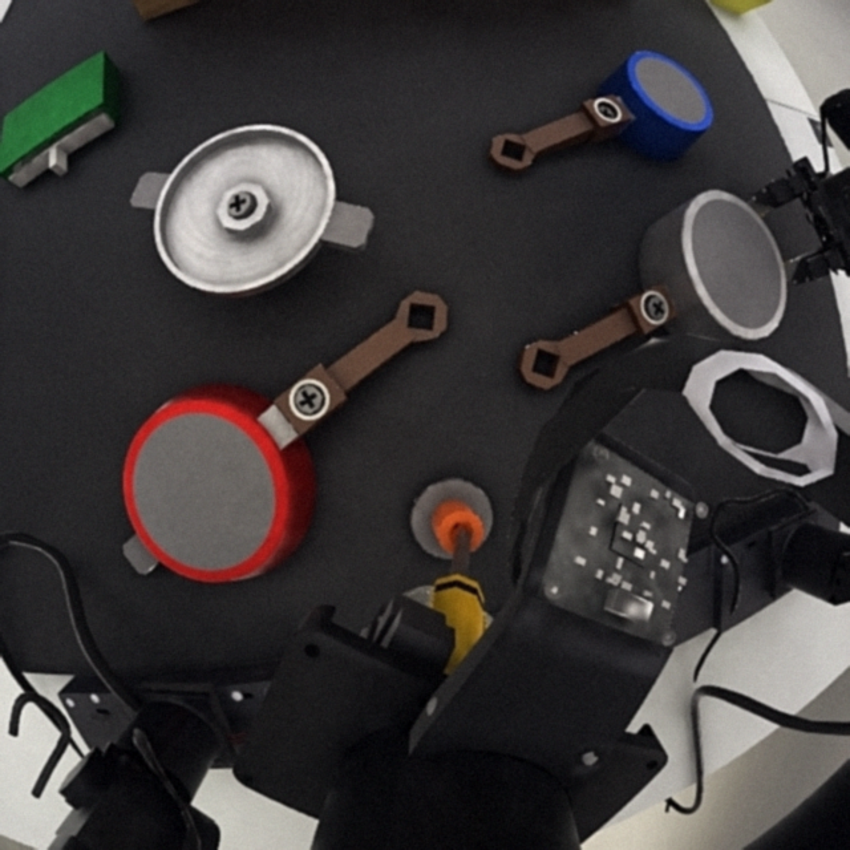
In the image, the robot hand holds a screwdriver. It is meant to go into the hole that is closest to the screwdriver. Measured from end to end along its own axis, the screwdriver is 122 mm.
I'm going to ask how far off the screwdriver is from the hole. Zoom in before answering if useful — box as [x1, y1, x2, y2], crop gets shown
[380, 440, 520, 580]
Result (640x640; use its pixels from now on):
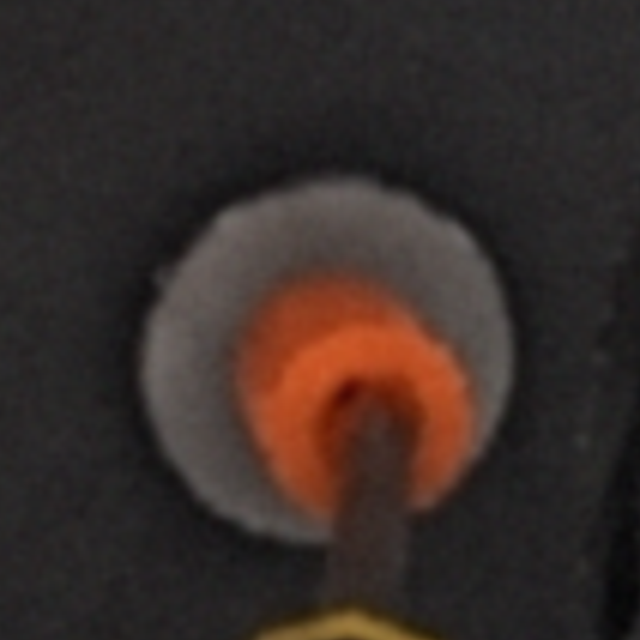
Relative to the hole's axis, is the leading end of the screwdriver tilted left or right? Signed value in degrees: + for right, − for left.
13
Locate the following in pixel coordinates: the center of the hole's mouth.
x=368, y=425
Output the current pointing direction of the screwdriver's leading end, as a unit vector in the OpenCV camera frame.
[0.14, -0.23, 0.96]
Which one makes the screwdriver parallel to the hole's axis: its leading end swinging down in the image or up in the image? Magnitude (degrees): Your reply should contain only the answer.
11° down
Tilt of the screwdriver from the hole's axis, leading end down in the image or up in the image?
Up
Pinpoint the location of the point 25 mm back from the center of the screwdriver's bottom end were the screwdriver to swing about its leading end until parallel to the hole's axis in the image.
x=421, y=484
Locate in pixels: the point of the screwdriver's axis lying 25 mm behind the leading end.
x=371, y=521
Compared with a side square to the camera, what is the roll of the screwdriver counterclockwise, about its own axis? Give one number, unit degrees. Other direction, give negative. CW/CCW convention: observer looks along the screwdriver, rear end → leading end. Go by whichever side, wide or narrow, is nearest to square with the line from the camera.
-20
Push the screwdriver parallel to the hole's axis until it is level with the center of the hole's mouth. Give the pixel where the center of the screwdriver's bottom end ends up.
x=380, y=423
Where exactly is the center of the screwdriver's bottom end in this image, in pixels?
x=382, y=427
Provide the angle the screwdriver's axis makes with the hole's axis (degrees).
18
